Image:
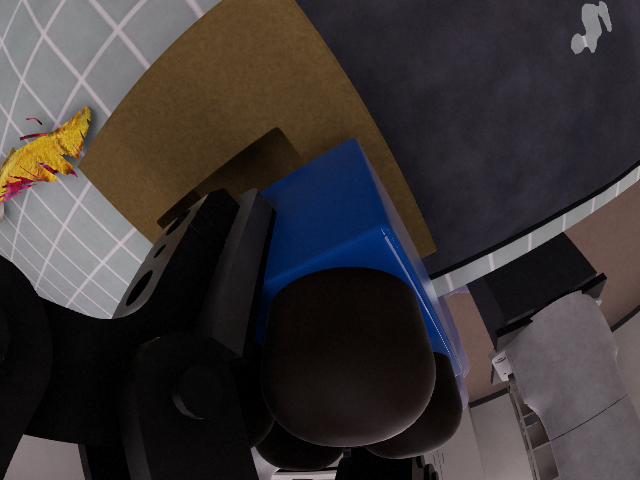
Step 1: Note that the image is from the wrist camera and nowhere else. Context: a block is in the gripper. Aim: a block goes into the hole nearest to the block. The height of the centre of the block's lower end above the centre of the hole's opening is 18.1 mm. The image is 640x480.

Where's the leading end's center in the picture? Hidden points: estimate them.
(316, 264)
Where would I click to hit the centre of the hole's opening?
(261, 239)
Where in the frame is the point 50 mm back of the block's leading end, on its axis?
(316, 419)
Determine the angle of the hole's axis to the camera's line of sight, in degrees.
39.6 degrees
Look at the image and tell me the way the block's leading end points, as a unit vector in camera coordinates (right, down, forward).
[-0.01, -0.62, 0.79]
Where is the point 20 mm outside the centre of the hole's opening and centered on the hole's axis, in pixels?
(253, 276)
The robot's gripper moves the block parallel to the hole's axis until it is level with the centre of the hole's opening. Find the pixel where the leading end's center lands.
(315, 230)
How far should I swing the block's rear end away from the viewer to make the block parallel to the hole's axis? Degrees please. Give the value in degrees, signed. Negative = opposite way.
0.5
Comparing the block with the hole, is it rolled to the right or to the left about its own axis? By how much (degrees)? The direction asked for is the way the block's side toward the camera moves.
right, 0.4 degrees
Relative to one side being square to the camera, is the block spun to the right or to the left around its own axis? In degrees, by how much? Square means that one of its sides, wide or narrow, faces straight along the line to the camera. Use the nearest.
left, 32.5 degrees
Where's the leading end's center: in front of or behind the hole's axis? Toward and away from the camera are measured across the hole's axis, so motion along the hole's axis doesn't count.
in front
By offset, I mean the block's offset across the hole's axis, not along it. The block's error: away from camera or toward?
Toward the camera.
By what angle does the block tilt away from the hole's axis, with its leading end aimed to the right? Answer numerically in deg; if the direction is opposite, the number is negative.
0.6
